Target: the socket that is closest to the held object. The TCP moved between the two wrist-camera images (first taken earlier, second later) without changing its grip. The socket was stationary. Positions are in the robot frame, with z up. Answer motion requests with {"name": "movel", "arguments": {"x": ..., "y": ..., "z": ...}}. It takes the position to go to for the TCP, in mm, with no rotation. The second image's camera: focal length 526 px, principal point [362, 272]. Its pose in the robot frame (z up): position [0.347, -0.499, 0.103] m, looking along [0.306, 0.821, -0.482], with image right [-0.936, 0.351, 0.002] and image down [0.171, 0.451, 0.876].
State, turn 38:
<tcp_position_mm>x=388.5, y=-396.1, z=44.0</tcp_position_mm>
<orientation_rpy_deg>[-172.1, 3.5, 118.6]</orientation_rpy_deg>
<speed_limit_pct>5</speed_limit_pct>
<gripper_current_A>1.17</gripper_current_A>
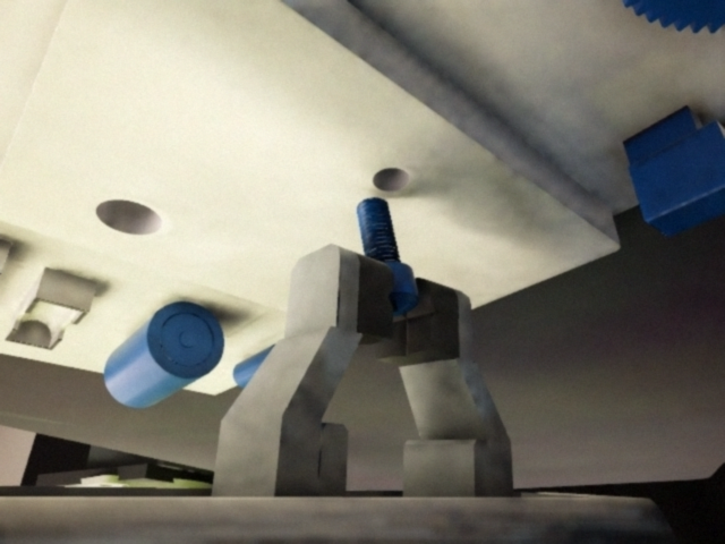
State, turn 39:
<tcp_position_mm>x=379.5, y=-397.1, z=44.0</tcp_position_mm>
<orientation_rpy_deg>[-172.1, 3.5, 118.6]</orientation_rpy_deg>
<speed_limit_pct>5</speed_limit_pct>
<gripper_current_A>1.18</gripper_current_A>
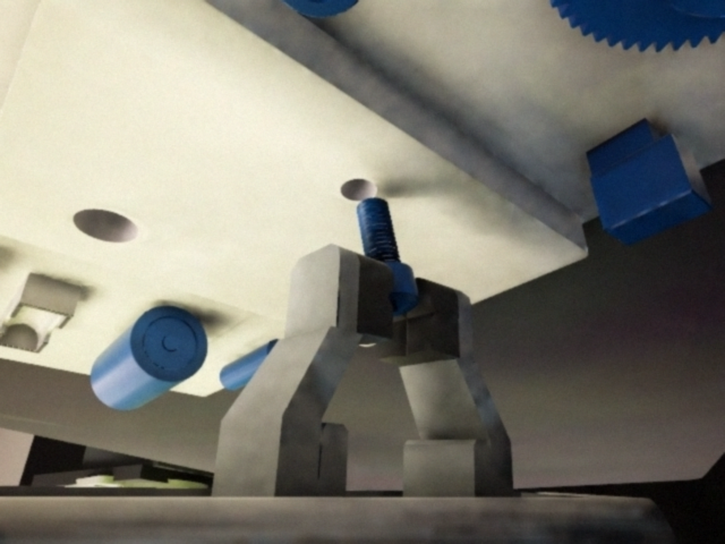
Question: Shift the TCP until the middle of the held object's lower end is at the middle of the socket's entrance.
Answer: {"name": "movel", "arguments": {"x": 382.8, "y": -397.8, "z": 38.8}}
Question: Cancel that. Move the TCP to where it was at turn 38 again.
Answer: {"name": "movel", "arguments": {"x": 388.5, "y": -396.1, "z": 44.0}}
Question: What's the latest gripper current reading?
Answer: 1.18 A
